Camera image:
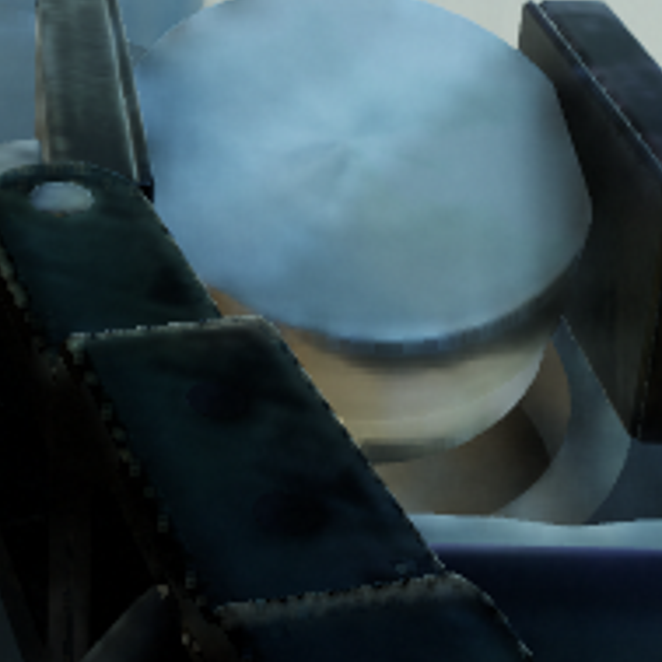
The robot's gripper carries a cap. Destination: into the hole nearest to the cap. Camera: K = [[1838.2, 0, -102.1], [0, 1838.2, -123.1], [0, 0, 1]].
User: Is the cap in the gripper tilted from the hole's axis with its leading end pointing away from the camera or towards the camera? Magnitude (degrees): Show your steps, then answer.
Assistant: Leading end at [327, 276]
10 mm back along its center line: [339, 203]
If it were straight, that would be at [333, 184]
The difference has a component of 15.6 px towards the camera
At about 6.87 px/mm, that's 15.6 / 6.87 = 2.3 mm
Its back end leans asin(2.3 / 10) = 13° that way, so its leading end points away from the camera
Final answer: 13 degrees away
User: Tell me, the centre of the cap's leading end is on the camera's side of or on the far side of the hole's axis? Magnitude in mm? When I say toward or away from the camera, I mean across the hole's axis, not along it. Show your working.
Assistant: Leading end at [327, 276], hole at [324, 362]
Gap along the axis ≈ 5.2 mm
Pushed straight in, it lands at [324, 322]
Its miss has a component of 39.6 px away from the camera
Scale that way ≈ 7.43 px/mm
Offset = 39.6 / 7.43 = 5.3 mm
Final answer: 5.3 mm to the far side
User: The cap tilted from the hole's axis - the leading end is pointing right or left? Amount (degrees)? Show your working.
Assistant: Leading end at [327, 276]
10 mm back along its center line: [339, 203]
If it were straight, that would be at [333, 184]
The difference has a component of 6.9 px right
At about 11.97 px/mm, that's 6.9 / 11.97 = 0.6 mm
Its back end leans asin(0.6 / 10) = 3° that way, so its leading end points left
Final answer: 3 degrees left
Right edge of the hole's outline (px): [569, 392]
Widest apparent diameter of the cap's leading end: 441 px
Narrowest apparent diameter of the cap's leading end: 336 px
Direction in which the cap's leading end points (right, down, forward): [0.05, 0.77, 0.64]
